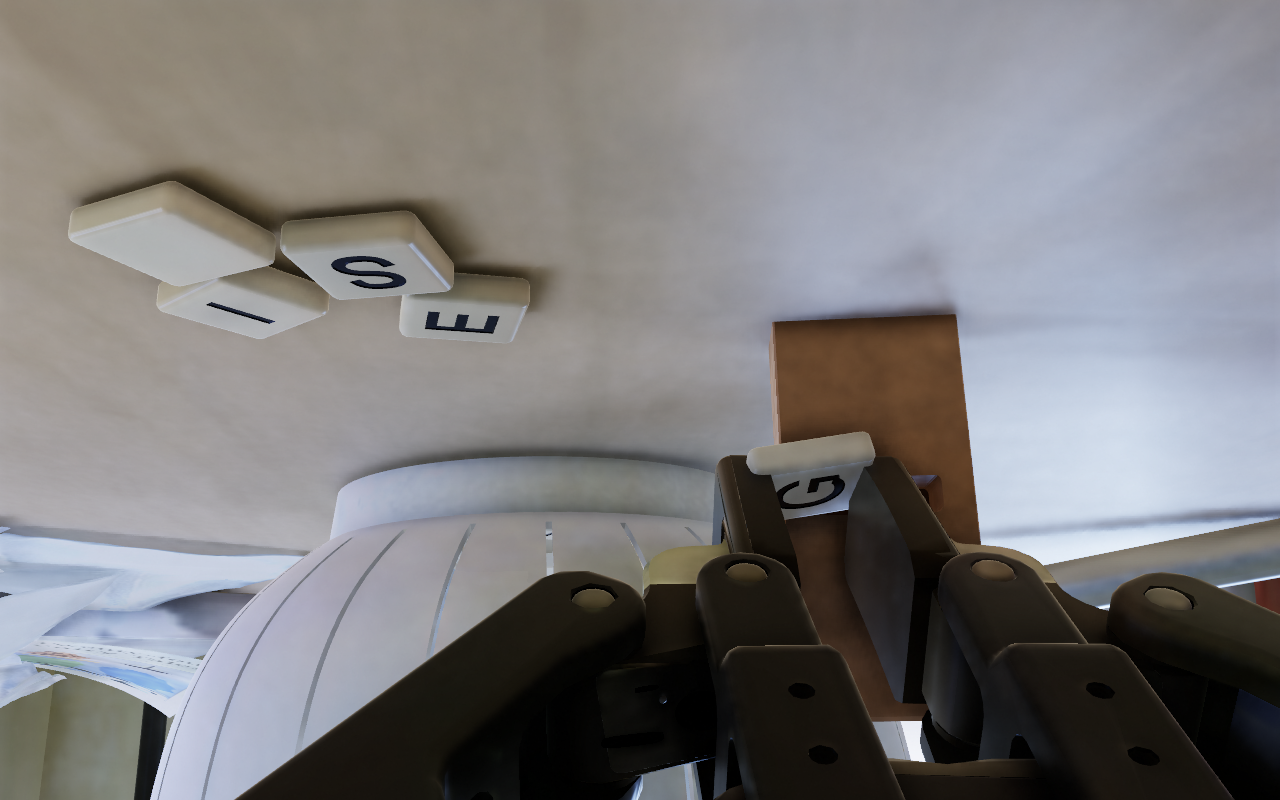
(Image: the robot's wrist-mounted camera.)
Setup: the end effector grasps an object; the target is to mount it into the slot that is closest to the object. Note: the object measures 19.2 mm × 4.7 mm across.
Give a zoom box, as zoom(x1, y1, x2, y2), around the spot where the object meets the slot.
zoom(460, 260, 1000, 800)
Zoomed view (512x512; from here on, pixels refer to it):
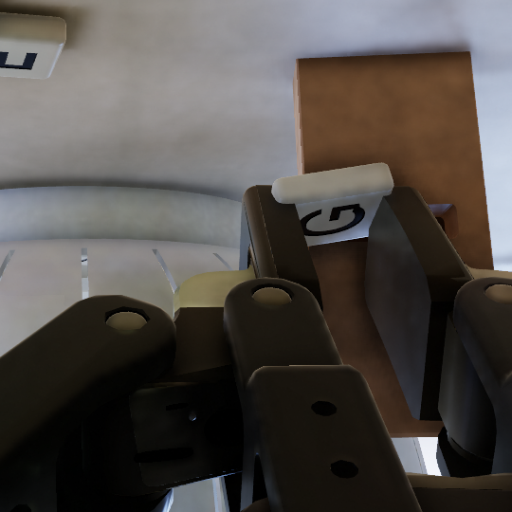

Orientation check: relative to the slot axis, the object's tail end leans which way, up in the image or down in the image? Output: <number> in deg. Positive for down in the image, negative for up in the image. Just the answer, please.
-15.0

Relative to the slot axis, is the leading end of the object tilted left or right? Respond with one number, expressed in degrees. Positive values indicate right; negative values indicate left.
-3.1

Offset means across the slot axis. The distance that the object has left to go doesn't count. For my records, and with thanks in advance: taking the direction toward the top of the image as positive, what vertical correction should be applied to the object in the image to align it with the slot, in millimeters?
+2.3 mm

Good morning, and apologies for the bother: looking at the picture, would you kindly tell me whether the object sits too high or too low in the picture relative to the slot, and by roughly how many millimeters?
Too low, by 2.3 mm

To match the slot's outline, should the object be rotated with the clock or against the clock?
with

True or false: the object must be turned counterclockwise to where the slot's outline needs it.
False

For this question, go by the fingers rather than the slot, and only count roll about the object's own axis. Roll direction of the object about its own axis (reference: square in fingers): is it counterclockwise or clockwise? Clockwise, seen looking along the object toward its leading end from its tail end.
Counterclockwise

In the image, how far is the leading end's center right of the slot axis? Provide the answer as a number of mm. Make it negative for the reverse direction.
-14.0

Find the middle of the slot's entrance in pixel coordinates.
(398, 222)

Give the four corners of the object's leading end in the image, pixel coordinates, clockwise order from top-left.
(263, 230), (370, 213), (377, 237), (269, 254)

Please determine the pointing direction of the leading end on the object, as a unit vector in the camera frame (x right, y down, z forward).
[0.01, 0.52, 0.85]

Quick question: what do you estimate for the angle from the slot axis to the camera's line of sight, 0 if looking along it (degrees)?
14.1 degrees

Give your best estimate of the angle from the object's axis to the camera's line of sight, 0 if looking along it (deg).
26.7 degrees

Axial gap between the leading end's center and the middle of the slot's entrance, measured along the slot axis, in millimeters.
Can't tell exactly from nearly end-on: about 0 to 13 mm. A side view would help.

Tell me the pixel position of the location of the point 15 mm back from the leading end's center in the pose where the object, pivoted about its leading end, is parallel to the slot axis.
(327, 216)

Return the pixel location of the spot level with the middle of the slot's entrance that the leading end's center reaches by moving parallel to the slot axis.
(319, 237)

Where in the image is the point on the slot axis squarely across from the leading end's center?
(400, 219)
